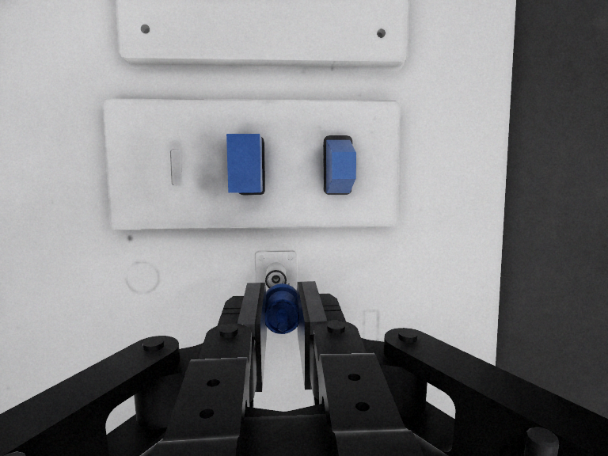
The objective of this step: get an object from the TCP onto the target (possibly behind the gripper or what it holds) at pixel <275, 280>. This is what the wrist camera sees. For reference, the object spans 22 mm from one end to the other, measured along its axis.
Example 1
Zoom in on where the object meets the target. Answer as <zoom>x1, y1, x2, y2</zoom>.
<zoom>230, 250, 330, 350</zoom>
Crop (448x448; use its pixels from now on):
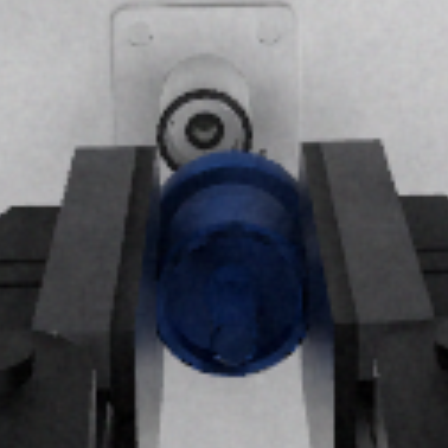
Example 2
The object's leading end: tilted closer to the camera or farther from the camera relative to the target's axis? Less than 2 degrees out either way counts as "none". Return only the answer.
Closer
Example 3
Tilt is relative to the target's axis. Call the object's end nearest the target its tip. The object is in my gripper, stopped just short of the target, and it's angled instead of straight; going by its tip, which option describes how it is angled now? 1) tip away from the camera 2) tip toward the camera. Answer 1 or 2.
2
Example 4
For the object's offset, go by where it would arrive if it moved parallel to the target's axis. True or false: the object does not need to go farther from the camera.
True
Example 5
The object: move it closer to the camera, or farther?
Closer
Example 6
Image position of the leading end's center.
[230, 226]
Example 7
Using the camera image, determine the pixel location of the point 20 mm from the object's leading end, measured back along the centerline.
[232, 330]
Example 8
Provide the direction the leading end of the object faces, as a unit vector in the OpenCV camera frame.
[-0.06, -0.22, 0.97]
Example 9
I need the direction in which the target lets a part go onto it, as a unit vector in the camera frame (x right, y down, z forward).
[-0.06, -0.12, 0.99]
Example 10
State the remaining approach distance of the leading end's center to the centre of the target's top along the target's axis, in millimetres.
Unclear from nearly end-on: about 0 to 16 mm. A look from the side would settle it.
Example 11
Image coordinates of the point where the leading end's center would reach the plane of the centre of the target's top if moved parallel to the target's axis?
[230, 215]
